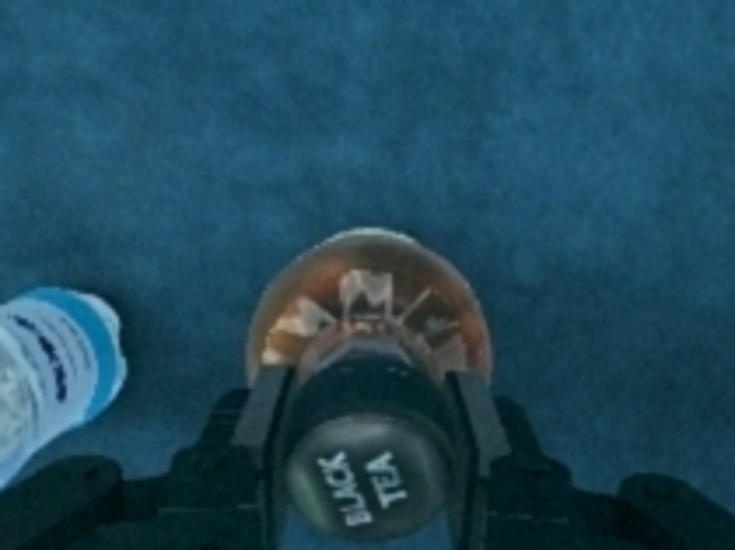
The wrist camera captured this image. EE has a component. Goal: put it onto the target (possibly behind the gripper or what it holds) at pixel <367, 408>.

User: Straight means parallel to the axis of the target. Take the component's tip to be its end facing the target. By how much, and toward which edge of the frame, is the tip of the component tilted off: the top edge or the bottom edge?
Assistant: 21° toward the top edge
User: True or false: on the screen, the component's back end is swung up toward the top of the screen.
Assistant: False
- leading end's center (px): [370, 426]
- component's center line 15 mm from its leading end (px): [369, 479]
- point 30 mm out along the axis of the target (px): [365, 452]
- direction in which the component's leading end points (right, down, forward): [0.03, -0.53, 0.85]
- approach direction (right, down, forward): [0.03, -0.18, 0.98]
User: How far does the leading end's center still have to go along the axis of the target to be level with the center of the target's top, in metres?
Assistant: Unclear when looking along the axis: probably 0.0000 to 0.0180 m. A look from the side would settle it.
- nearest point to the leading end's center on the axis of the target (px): [366, 425]
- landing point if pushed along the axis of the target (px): [370, 409]
